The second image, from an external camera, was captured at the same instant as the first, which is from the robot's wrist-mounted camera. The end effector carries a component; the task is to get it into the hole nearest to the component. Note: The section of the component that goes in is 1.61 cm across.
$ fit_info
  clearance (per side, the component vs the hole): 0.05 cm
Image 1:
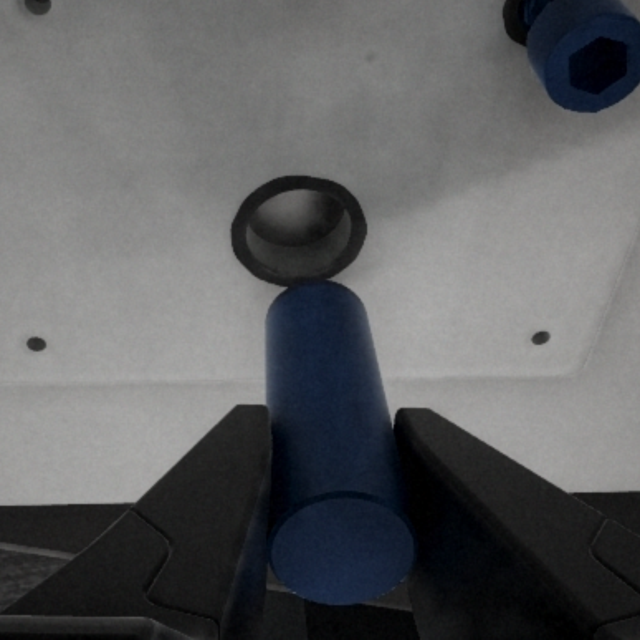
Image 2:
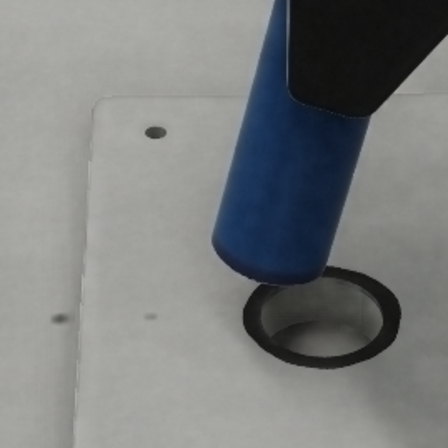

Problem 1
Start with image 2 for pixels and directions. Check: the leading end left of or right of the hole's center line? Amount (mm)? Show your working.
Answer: Leading end at [268, 252], hole at [321, 315]
Gap along the axis ≈ 13.0 mm
Pushed straight in, it lands at [267, 326]
Its miss has a component of 54.4 px left
Scale that way ≈ 7.2 px/mm
Offset = 54.4 / 7.2 = 7.6 mm
So: Left, 7.6 mm
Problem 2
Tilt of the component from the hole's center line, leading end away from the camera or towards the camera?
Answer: Towards
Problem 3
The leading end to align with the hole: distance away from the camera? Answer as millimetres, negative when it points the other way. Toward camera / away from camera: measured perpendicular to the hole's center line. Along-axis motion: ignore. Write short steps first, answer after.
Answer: Image 2: leading end at [268, 252], hole at [321, 315]
Image 1: leading end at [316, 324], hole at [299, 234]
Let g be the gap along the axis, d the offset away from image 2's camera, and s the offset to the right in image 2
s ≈ -7.6 mm
In image 2 it looks 8.3 mm out along the axis: 0.76 g + 0.65 d + 0.01 s = 8.3
In image 1 it looks 0.5 mm across the axis (right is positive): -0.97 d + 0.25 s = 0.5
Solving: g = 13.1 mm, d = -2.5 mm
So: +2.5
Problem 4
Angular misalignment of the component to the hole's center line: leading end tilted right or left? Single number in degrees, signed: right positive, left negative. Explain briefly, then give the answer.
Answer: Leading end at [268, 252]
20 mm back along its center line: [304, 128]
If it were straight, that would be at [270, 130]
The difference has a component of 34.1 px right
At about 7.69 px/mm, that's 34.1 / 7.69 = 4.4 mm
Its rear end leans asin(4.4 / 20) = 13° that way, so its leading end points left
So: -13
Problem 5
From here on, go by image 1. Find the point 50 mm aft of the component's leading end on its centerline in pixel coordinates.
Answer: [342, 552]
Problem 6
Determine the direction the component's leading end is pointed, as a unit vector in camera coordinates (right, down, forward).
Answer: [0.01, -0.47, 0.89]
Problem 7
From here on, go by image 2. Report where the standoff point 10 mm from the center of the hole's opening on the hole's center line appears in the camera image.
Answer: [323, 259]
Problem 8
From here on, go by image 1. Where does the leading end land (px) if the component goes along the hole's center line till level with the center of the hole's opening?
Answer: [308, 272]
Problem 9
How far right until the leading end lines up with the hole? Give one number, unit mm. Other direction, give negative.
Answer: -0.5
